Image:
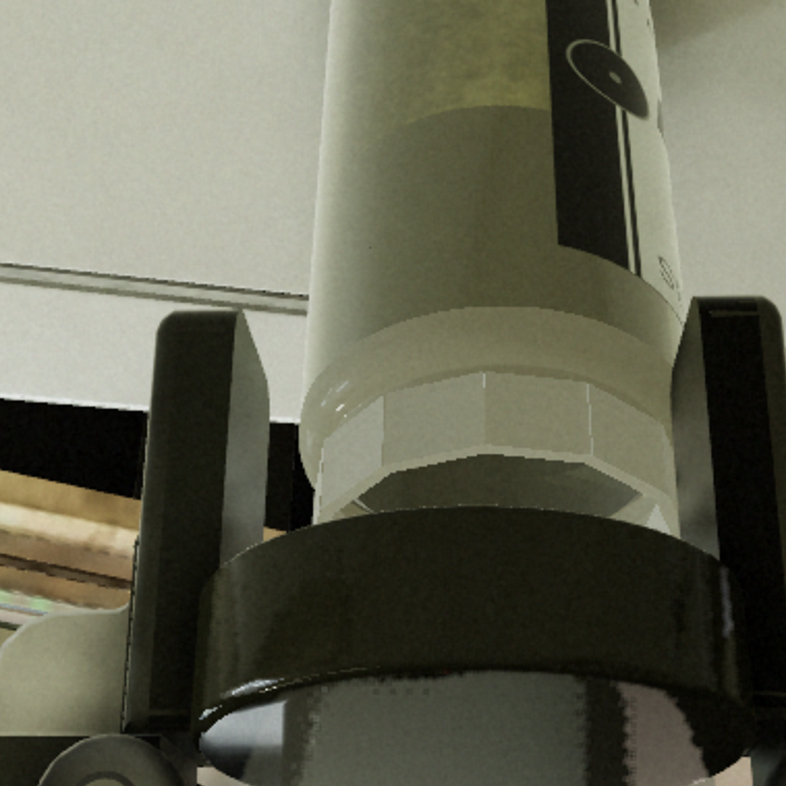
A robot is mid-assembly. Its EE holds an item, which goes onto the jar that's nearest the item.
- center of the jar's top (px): (498, 555)
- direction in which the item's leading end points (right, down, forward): [0.00, -0.90, 0.43]
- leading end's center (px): (469, 615)
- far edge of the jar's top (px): (498, 644)
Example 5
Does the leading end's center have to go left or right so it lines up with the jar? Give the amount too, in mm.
2.7 mm right
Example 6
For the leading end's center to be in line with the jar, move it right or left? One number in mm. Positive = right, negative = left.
2.7
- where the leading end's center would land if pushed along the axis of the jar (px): (468, 429)
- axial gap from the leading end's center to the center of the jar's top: 19.1 mm
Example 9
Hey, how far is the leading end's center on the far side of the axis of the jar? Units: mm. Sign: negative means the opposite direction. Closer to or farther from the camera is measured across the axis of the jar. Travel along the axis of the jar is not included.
-21.8
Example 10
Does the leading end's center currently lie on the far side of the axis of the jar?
no
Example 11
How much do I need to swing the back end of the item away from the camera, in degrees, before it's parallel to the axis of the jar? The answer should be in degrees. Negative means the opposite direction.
-9
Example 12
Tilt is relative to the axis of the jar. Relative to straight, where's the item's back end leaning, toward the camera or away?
It's leaning away from the camera.
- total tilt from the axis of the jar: 9°
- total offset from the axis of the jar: 21.9 mm
